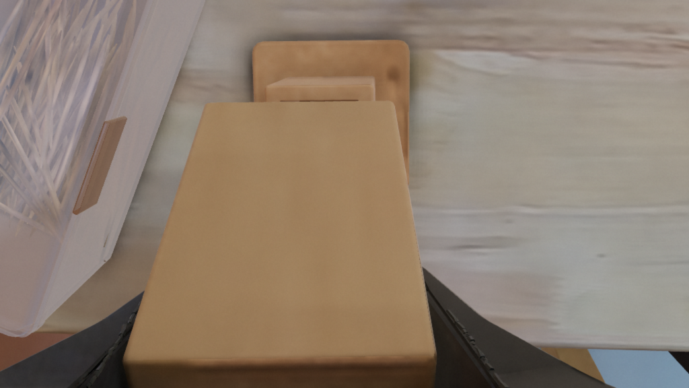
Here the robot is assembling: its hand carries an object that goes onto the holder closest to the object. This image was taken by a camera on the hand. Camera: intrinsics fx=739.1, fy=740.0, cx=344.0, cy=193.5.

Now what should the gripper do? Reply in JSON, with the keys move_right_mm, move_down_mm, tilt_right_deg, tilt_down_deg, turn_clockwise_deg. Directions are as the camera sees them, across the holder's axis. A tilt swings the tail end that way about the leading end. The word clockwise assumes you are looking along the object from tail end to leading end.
{"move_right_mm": 0.7, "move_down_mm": -5.0, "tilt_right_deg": -4, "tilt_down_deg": -21, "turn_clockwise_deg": 0}
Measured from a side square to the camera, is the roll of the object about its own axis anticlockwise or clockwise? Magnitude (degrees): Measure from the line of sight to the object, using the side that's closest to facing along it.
anticlockwise, 4.7°
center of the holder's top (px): (319, 138)
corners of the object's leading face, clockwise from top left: (203, 101), (394, 98), (390, 252), (222, 255)
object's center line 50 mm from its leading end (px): (295, 329)
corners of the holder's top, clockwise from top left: (263, 84), (374, 83), (374, 191), (266, 191)
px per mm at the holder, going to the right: 3.4
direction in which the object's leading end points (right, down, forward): [-0.02, -0.54, 0.84]
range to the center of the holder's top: 21.5 cm
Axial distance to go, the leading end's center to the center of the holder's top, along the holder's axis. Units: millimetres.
Can't tell exactly when looking along the axis: probably 29 to 52 mm. A side view would settle it.
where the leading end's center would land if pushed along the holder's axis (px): (317, 155)
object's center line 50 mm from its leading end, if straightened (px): (273, 237)
